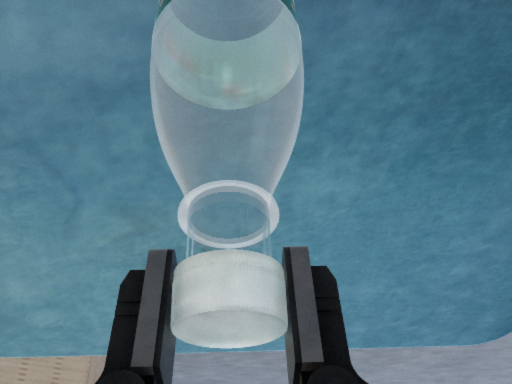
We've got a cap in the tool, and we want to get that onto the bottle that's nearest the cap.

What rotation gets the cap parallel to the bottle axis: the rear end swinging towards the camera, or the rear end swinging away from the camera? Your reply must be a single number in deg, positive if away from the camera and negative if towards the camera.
-10
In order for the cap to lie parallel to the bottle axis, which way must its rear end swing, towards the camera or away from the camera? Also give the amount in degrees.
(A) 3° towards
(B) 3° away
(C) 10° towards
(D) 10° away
C
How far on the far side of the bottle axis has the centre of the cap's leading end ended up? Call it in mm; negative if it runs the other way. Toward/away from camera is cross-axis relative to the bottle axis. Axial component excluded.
-2
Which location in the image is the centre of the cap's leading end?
[229, 273]
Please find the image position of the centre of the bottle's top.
[228, 264]
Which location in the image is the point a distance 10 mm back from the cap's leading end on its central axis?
[229, 307]
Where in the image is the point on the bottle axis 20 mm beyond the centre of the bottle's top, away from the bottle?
[229, 326]
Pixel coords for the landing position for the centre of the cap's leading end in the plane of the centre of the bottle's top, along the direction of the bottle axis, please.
[228, 260]
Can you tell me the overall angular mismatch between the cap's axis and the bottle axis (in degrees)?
10
